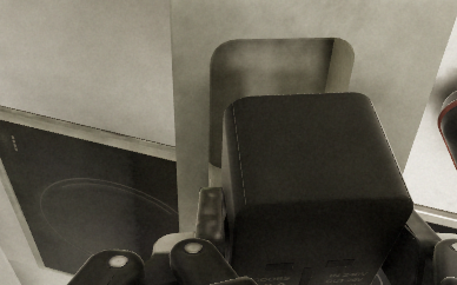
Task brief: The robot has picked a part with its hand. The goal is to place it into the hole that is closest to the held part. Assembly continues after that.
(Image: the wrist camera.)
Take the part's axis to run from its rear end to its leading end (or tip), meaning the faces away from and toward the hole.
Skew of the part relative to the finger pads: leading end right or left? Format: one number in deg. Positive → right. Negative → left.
-4
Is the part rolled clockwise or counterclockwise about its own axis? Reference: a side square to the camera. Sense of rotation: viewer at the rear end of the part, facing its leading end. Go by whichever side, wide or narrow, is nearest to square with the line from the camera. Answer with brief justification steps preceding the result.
Across its leading end, its midline runs from (220, 172) to (350, 166)
Square to the camera, that would run from (222, 182) to (352, 156)
So it's rolled about 14° clockwise
So: clockwise
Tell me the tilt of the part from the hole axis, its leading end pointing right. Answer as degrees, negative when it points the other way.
2
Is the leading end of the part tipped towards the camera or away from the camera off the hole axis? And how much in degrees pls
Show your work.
Leading end at (286, 169)
30 mm back along its center line: (301, 241)
If it were straight, that would be at (302, 231)
The difference has a component of 10.8 px away from the camera
At about 2.05 px/mm, that's 10.8 / 2.05 = 5.3 mm
Its rear end leans asin(5.3 / 30) = 10° that way, so its leading end points towards the camera
So: 10° towards
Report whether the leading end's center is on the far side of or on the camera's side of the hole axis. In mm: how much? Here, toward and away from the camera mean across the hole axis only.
8.1 mm to the far side
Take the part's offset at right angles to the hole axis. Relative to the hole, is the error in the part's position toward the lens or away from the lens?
Away from the lens
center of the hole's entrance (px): (274, 132)
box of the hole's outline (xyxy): [208, 37, 359, 206]
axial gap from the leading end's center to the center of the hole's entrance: 12.6 mm
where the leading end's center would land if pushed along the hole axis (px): (280, 148)
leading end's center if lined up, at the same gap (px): (279, 153)
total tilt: 10°
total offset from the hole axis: 8.2 mm
